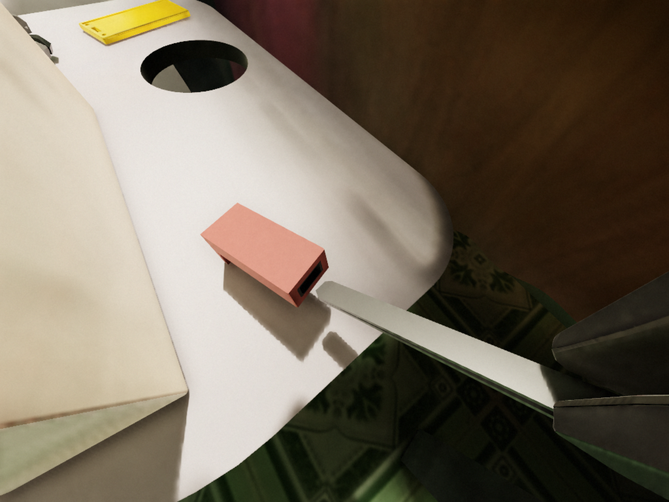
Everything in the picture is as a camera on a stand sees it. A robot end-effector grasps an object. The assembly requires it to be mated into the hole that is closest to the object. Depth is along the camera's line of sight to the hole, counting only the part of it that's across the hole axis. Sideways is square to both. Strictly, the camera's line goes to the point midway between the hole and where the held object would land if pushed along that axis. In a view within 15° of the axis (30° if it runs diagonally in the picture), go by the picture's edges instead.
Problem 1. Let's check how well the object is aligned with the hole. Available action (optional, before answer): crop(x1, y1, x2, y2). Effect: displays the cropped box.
crop(280, 240, 410, 370)
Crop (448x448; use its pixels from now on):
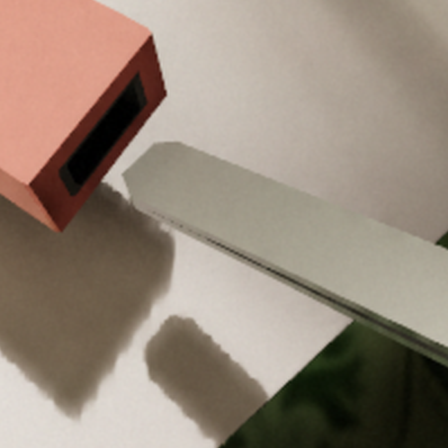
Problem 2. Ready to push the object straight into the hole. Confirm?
No. Tilt the object's rear end 5° down in the image and 16° away from the camera, pivoting on its leading end. Roll it 9° counterclockwise, as seen from its rear end. Move the object 4.0 mm towards the camera. Then guide it straight in.
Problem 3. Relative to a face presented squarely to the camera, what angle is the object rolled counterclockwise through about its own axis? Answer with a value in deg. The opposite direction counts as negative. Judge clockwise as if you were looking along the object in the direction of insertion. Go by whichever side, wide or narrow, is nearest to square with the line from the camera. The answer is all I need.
-28
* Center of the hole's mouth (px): (105, 135)
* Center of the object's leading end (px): (138, 165)
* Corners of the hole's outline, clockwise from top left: (132, 82), (140, 108), (78, 188), (65, 165)
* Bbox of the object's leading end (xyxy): [115, 137, 160, 194]
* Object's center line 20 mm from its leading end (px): (299, 239)
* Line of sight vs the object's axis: 54°
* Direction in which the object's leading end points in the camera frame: [-0.77, -0.24, 0.59]
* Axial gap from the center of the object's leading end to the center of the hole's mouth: 3.3 mm
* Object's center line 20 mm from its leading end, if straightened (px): (303, 267)
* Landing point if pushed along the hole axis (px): (113, 150)
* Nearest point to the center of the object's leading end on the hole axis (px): (130, 150)
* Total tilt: 16°
